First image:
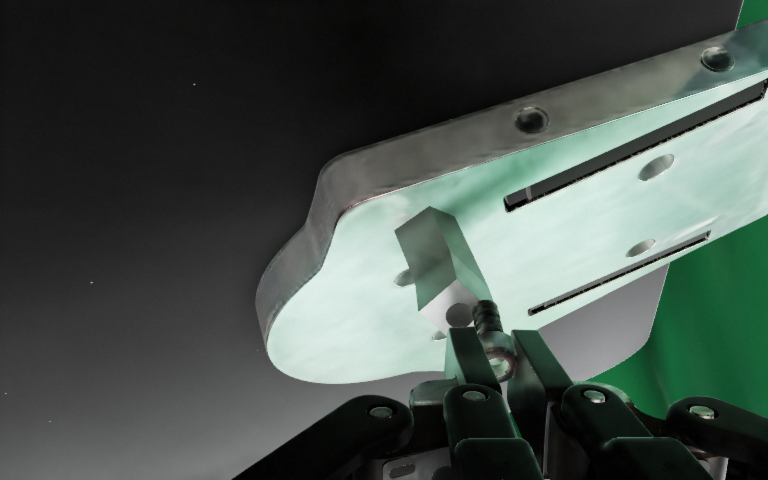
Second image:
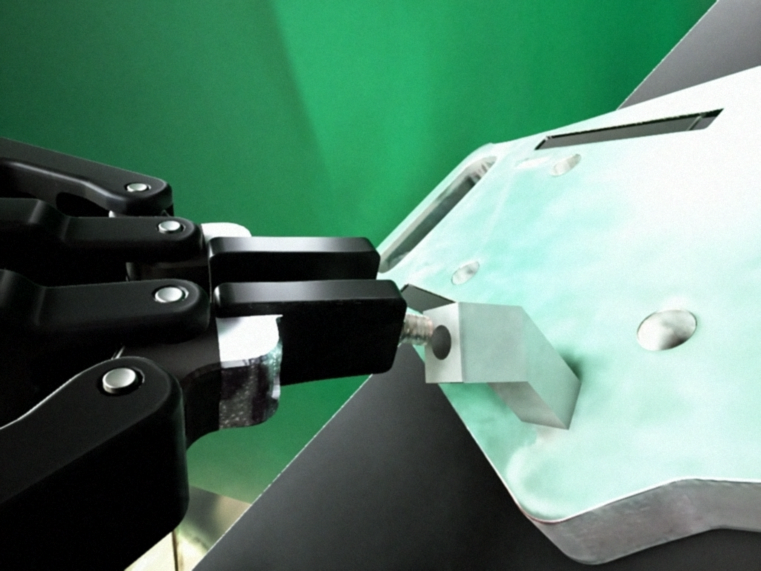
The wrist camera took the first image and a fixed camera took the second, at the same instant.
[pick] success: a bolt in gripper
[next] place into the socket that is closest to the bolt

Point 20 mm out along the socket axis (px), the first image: [468, 353]
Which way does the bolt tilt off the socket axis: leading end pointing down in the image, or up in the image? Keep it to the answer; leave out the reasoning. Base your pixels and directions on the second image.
Down
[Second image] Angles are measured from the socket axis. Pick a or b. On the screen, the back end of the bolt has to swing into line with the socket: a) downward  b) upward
a
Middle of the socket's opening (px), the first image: [459, 315]
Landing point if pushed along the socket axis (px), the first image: [484, 309]
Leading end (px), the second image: [423, 330]
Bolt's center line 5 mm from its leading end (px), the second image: [407, 328]
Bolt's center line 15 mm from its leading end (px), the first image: [491, 344]
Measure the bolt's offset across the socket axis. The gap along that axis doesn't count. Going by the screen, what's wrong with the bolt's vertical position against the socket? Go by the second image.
It's high
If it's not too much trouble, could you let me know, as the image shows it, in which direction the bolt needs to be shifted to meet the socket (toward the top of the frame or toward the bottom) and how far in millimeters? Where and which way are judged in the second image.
Toward the bottom of the frame, 2.7 mm
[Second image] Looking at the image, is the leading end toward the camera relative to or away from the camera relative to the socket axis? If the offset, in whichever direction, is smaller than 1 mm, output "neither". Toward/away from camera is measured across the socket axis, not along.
Away
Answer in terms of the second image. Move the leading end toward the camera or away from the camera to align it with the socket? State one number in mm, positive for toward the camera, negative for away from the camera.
+6.9
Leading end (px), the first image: [485, 310]
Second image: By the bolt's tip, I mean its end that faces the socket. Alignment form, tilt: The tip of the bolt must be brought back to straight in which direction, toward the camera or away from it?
The tip must be brought back 6.1° toward the camera.
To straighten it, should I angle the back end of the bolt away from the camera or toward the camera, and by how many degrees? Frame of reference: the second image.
Away from the camera, 6.1 degrees
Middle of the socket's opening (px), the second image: [441, 342]
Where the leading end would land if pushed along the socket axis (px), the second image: [425, 331]
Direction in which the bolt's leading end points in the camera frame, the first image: [0.02, -0.51, 0.86]
